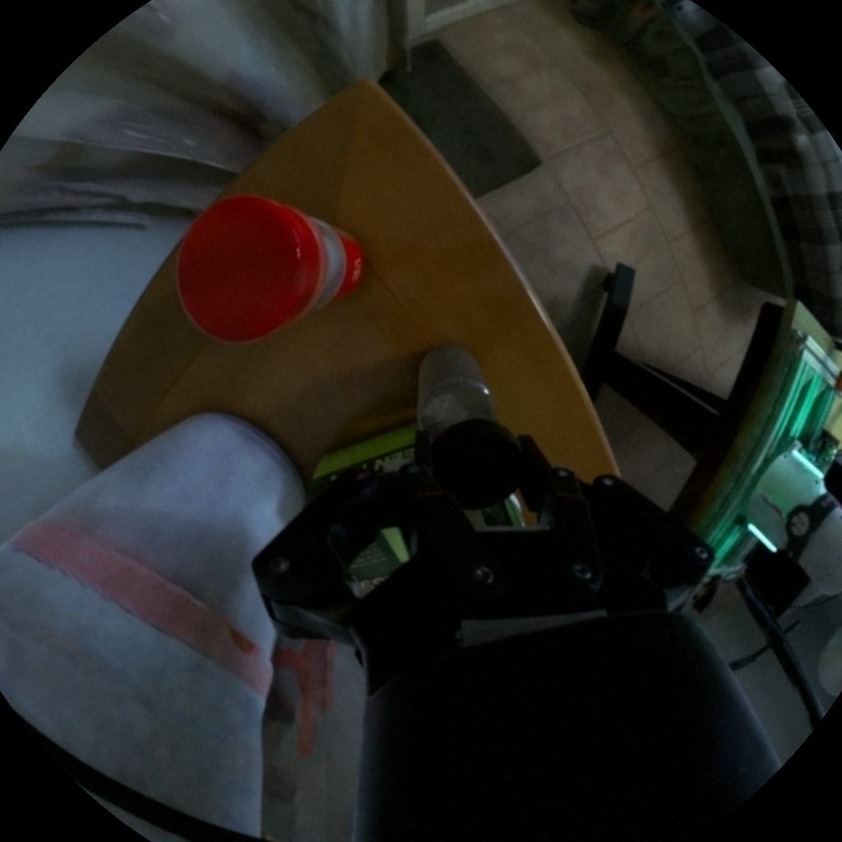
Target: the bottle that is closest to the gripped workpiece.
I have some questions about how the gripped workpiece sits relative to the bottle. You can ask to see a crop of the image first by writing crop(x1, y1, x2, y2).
crop(390, 360, 590, 560)
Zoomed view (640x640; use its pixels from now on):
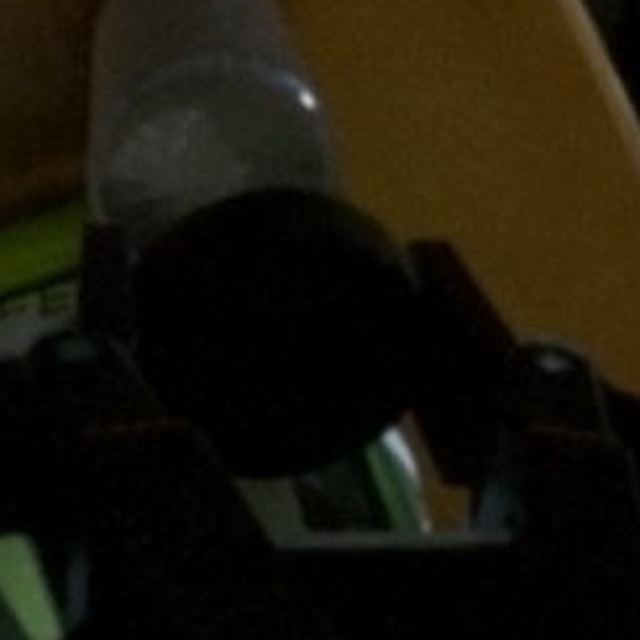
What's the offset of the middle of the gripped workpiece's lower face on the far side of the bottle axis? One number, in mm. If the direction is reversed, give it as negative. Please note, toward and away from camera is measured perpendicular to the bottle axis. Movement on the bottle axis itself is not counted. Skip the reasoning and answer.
+12
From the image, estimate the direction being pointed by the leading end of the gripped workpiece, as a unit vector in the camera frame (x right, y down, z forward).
[0.01, -0.49, 0.87]
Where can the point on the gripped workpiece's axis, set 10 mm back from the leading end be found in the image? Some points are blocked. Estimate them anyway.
[277, 359]
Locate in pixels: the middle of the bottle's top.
[217, 184]
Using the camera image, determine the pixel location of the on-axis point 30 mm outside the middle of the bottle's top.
[234, 276]
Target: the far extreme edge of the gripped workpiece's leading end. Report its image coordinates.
[290, 427]
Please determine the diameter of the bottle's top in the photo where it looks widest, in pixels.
222
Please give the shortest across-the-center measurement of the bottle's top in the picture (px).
200
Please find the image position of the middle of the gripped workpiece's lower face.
[269, 318]
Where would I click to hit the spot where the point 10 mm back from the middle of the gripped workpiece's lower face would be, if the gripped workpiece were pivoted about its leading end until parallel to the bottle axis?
[277, 355]
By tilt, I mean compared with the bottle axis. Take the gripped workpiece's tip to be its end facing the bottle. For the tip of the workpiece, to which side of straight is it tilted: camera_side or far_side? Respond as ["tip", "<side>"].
["tip", "camera_side"]
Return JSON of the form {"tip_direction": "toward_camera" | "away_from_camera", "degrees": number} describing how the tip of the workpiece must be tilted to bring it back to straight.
{"tip_direction": "away_from_camera", "degrees": 3}
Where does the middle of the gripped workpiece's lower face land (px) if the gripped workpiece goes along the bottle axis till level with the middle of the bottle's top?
[252, 240]
